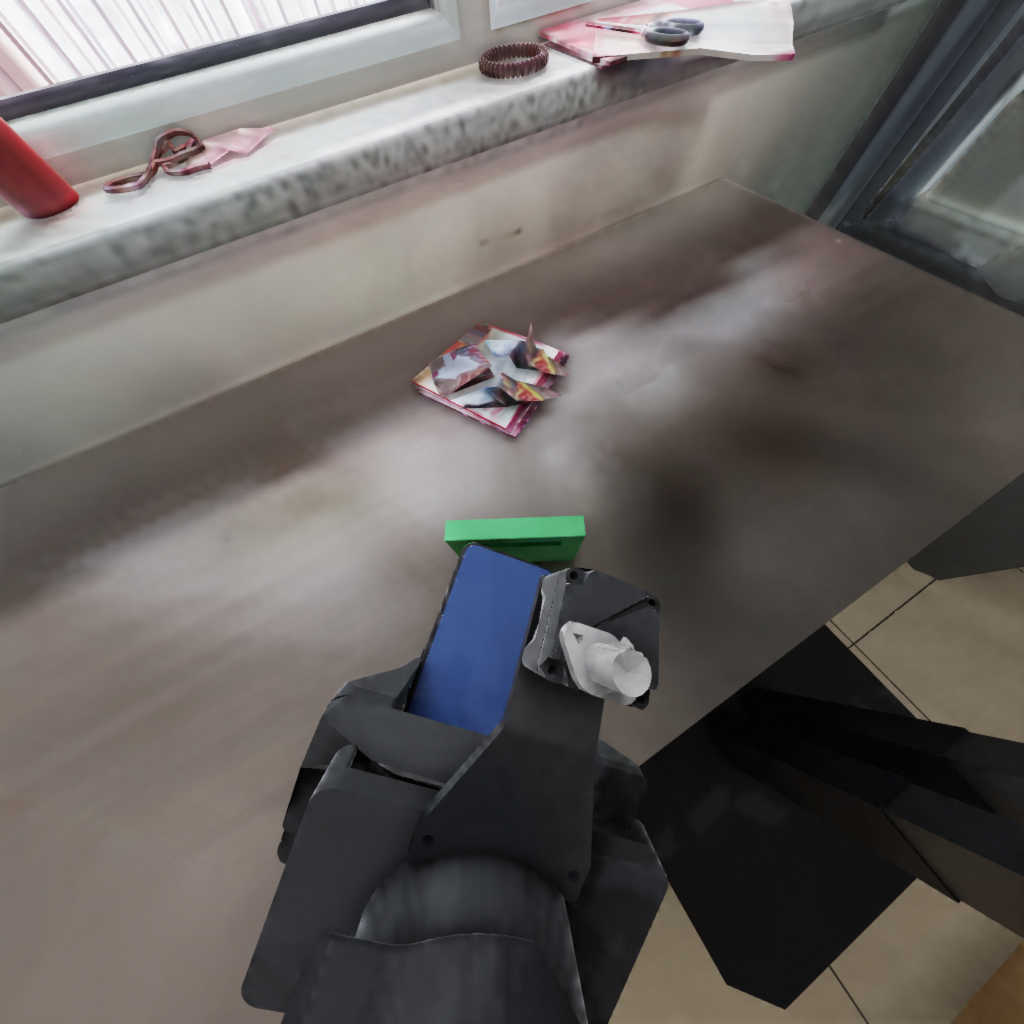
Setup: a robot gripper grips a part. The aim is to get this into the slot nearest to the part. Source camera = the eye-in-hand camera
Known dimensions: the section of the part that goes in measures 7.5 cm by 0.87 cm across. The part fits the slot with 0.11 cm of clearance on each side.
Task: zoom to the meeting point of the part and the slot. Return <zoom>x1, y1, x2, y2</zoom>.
<zoom>350, 510, 650, 810</zoom>
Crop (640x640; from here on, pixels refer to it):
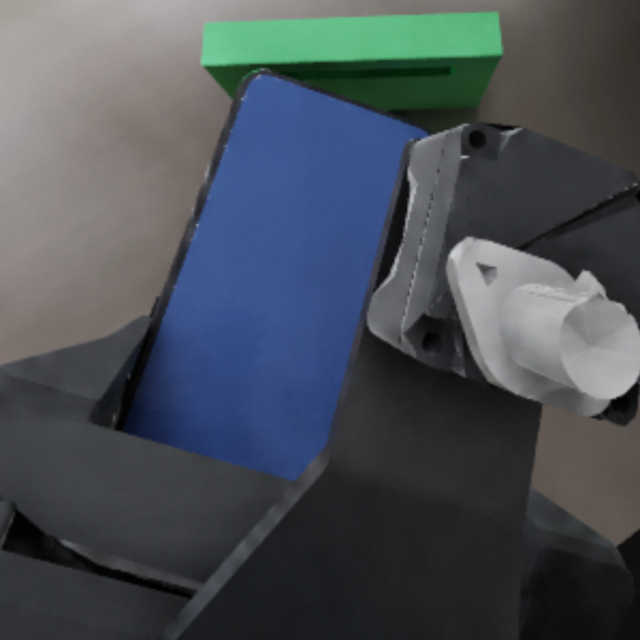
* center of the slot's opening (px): (353, 74)
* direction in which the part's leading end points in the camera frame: [0.24, -0.81, 0.54]
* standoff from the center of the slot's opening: 12 mm
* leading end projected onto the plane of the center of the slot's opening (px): (345, 67)
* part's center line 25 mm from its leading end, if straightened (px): (347, 170)
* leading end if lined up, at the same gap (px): (354, 104)
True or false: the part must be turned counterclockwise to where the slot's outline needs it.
True
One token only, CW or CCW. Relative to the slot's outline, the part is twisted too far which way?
CW
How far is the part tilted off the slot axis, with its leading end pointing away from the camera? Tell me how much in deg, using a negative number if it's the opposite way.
10
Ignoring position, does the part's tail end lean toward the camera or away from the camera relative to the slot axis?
toward
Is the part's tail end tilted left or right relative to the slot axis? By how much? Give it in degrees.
14° left
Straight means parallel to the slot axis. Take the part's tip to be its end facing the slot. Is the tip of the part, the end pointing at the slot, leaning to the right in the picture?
Yes
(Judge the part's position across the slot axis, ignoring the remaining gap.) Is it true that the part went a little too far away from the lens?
No
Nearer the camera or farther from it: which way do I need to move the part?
Farther from it.
